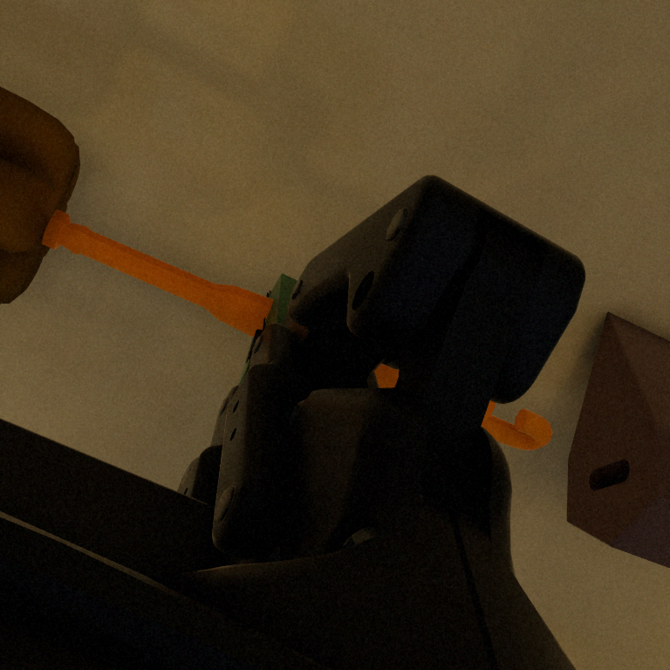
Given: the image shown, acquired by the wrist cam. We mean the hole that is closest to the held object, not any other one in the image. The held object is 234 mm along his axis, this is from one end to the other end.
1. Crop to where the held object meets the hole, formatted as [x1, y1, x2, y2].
[390, 300, 670, 580]
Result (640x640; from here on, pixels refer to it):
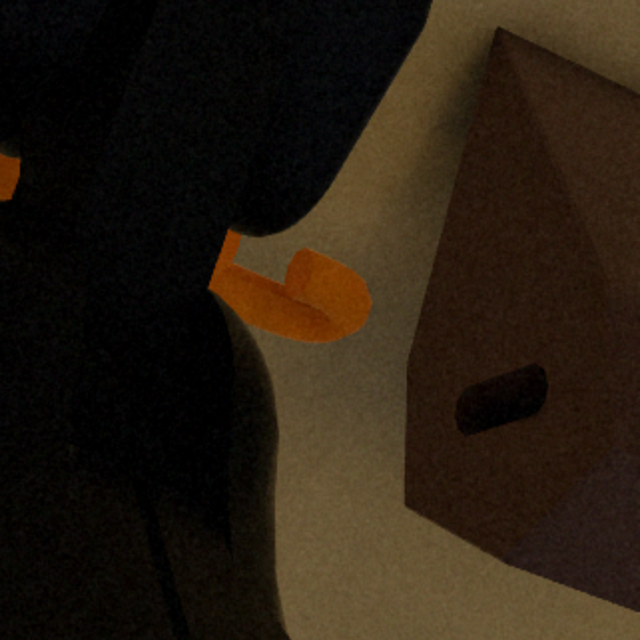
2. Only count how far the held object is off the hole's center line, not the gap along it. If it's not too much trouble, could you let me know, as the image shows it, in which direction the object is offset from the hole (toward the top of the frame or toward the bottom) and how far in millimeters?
Toward the top of the frame, 3 mm
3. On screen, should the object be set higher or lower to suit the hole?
lower
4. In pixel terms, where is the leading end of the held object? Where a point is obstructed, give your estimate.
[355, 321]
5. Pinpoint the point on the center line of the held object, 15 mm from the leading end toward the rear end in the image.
[264, 282]
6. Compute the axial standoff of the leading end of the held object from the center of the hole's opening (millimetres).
27 mm
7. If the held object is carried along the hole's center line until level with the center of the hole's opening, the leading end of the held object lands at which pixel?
[514, 385]
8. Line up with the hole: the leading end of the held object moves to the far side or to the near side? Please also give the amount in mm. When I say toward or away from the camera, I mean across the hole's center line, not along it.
far side, 2 mm
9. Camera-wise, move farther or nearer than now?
Farther
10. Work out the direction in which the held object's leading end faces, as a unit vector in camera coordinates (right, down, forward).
[0.88, 0.39, 0.27]
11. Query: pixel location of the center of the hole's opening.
[499, 400]
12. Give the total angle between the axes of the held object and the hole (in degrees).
2°
